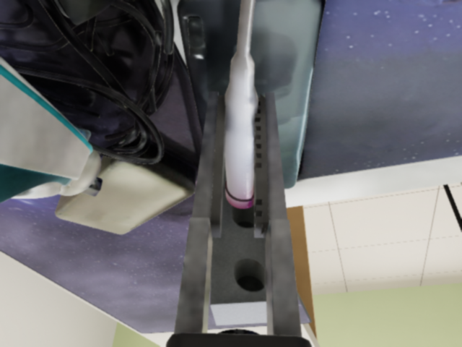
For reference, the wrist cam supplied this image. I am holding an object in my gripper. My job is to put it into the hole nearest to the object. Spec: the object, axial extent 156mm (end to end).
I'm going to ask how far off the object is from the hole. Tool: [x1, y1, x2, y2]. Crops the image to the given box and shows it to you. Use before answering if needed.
[160, 90, 330, 260]
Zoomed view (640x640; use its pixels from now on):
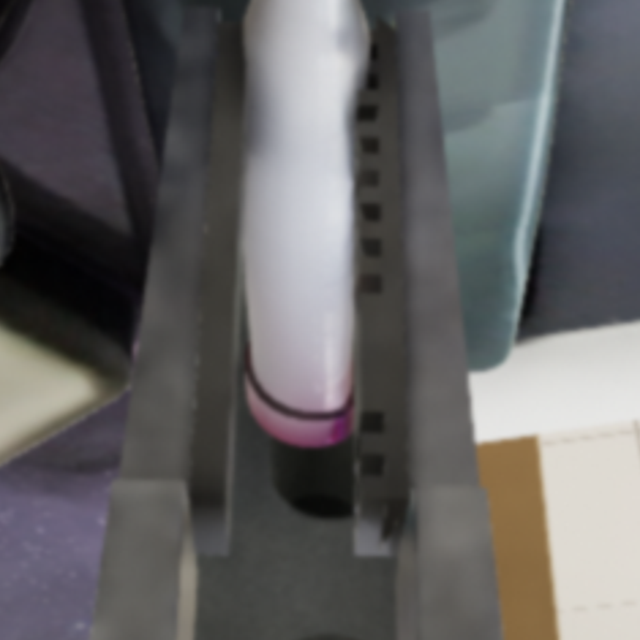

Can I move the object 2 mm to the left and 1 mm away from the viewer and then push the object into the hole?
Not yet. That move goes the wrong way. Tilt the object's back end 4° to the left, pivoting on its leading end. Move the object 2 mm to the right and 1 mm away from the viewer. Then push it straight in.

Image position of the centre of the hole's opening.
(322, 468)

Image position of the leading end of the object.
(301, 401)

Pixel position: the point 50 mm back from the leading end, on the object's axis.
(311, 124)

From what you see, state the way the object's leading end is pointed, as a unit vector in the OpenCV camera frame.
[0.00, 0.63, 0.77]

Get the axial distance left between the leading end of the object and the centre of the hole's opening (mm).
19 mm

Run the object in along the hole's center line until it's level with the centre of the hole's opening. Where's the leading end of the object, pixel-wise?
(307, 477)
